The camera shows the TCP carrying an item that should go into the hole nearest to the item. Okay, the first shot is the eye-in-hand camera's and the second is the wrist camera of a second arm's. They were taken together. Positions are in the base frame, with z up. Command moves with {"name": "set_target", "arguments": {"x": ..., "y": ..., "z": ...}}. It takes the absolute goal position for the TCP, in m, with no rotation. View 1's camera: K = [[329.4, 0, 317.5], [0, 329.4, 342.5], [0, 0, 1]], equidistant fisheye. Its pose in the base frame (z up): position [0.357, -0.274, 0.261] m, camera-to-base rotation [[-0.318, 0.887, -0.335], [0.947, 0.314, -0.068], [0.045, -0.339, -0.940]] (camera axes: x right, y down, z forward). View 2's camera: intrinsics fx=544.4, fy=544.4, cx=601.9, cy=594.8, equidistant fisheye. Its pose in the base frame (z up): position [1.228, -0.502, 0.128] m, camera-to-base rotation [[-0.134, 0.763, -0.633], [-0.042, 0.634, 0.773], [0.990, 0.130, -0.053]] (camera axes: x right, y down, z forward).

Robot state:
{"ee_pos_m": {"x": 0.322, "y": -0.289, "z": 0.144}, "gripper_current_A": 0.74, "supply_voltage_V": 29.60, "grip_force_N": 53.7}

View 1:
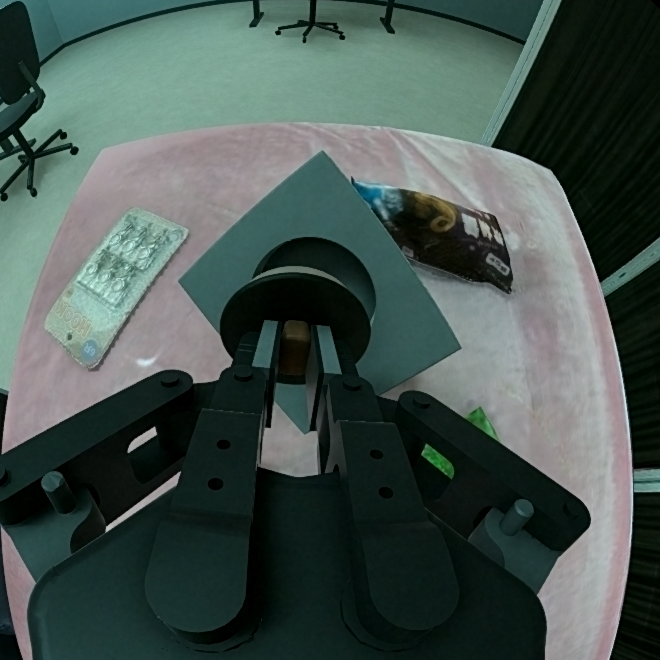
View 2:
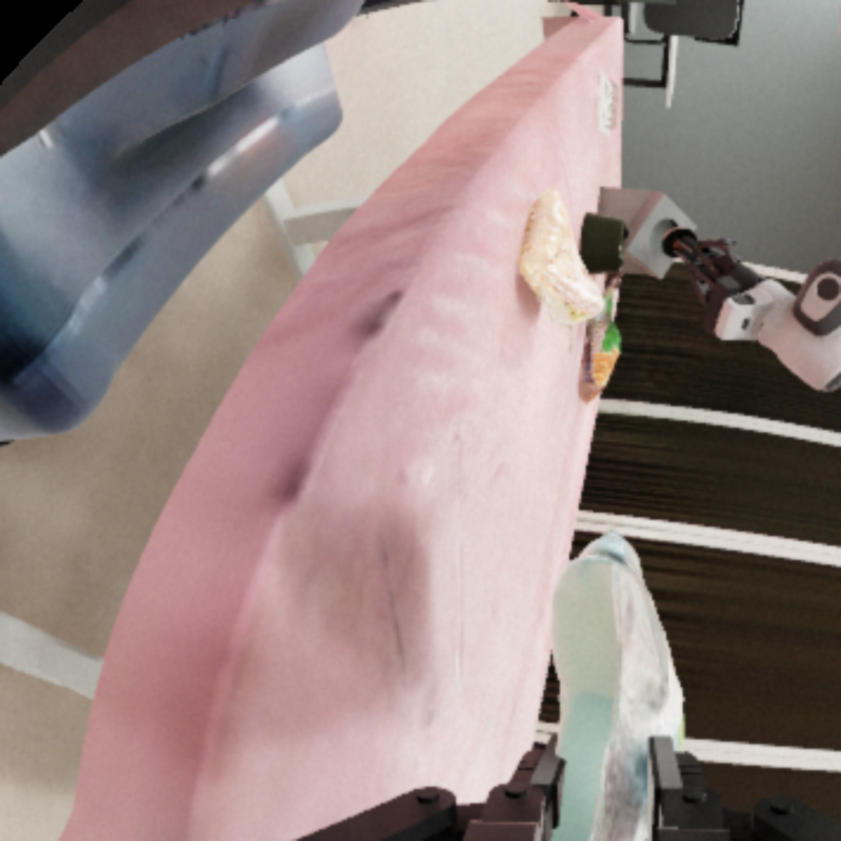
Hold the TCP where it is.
{"name": "set_target", "arguments": {"x": 0.322, "y": -0.289, "z": 0.144}}
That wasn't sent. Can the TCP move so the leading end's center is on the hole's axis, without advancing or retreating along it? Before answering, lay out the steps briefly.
Now at {"x": 0.322, "y": -0.289, "z": 0.144}
Move by {"x": 0.001, "y": 0.001, "z": -0.001}
x: 0.322 + 0.001 = 0.323
y: -0.289 + 0.001 = -0.288
z: 0.144 - 0.001 = 0.143
Final answer: {"name": "set_target", "arguments": {"x": 0.323, "y": -0.288, "z": 0.143}}
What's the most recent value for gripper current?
0.74 A
